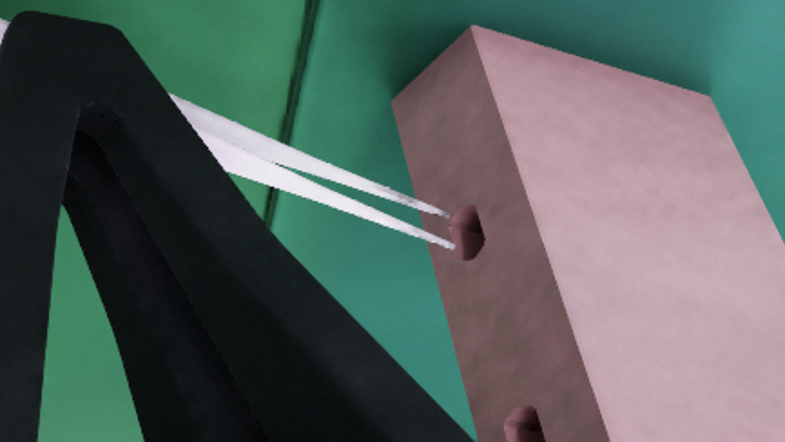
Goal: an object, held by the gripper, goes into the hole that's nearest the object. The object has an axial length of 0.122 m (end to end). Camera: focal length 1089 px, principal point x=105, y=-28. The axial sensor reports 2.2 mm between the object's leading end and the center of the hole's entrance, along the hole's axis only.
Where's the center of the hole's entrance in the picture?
x=466, y=233
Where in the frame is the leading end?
x=450, y=230
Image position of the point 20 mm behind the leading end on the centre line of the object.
x=327, y=184
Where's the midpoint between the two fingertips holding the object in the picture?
x=55, y=53
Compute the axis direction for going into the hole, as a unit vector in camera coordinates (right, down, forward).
[0.91, 0.26, 0.32]
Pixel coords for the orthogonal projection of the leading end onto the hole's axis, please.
x=453, y=230
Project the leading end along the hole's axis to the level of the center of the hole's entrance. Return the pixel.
x=463, y=233
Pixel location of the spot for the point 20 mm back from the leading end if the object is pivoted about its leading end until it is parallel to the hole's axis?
x=328, y=203
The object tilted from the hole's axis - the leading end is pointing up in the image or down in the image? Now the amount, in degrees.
7° down
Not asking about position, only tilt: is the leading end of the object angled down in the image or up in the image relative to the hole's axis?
down
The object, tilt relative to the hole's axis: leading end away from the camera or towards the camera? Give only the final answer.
towards
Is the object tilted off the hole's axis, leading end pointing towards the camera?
yes
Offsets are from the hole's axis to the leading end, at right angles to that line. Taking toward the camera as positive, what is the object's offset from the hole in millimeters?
-1 mm
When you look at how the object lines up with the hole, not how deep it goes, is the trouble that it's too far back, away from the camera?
Yes
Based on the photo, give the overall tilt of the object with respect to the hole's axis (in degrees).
8
